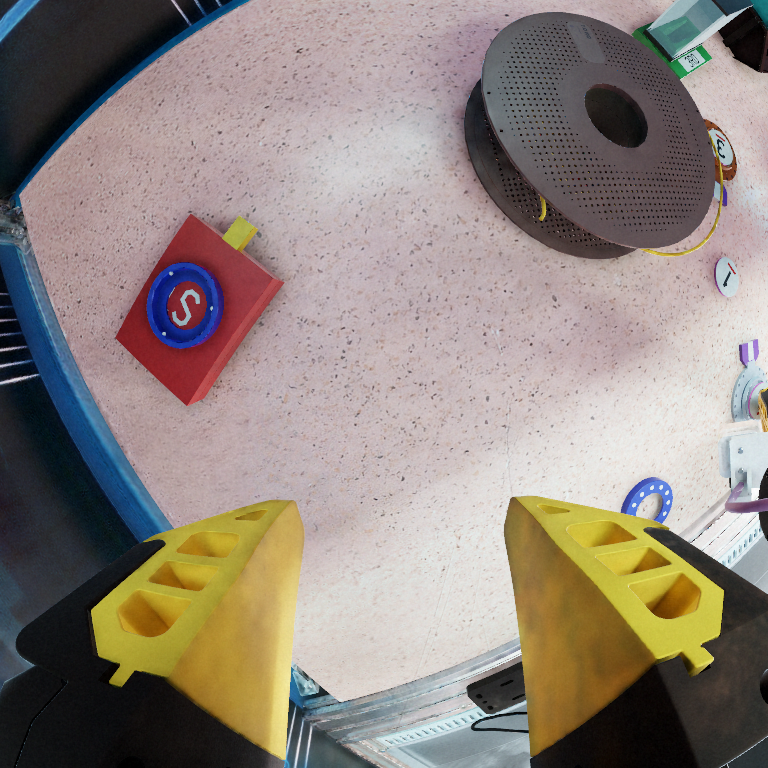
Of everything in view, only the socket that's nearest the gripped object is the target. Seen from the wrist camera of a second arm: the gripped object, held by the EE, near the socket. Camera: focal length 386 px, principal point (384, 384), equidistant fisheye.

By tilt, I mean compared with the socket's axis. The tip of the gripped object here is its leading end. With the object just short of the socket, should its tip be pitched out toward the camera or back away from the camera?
Out toward the camera
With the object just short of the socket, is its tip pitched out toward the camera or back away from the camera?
Back away from the camera
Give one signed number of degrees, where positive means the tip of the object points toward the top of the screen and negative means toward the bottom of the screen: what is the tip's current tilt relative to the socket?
4
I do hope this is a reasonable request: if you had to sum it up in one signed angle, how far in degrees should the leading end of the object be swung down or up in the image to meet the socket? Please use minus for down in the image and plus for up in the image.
-4°
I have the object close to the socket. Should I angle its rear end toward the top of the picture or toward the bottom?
Top
